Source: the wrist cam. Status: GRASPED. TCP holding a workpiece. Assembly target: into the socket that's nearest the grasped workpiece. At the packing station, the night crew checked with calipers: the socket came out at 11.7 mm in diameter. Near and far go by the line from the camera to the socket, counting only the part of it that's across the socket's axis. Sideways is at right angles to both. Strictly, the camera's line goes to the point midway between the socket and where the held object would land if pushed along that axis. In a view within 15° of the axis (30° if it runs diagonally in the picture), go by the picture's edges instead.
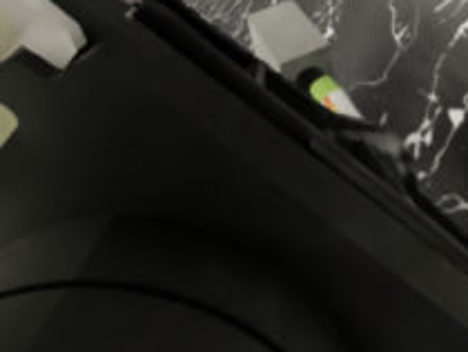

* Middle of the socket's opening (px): (309, 80)
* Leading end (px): (320, 83)
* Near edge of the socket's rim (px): (302, 70)
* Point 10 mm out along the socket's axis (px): (321, 97)
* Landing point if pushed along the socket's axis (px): (316, 78)
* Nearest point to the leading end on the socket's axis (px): (312, 85)
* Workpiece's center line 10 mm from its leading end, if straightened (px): (332, 100)
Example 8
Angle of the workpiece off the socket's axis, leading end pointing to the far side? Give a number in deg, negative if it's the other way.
-20
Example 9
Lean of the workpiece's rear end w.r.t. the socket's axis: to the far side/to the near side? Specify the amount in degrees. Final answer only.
Far side, 20 deg
